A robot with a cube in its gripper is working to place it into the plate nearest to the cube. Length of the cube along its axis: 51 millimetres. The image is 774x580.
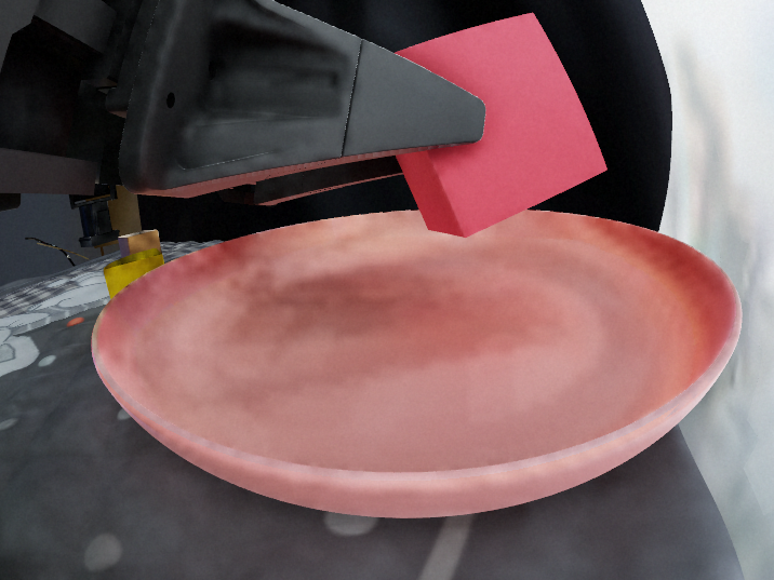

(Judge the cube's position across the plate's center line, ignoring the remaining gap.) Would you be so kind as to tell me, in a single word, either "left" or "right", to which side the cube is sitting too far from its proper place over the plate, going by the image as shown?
right
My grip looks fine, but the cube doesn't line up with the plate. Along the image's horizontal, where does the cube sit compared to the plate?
To the right of it.
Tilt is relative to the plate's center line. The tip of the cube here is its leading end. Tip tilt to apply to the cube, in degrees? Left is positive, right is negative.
+21°
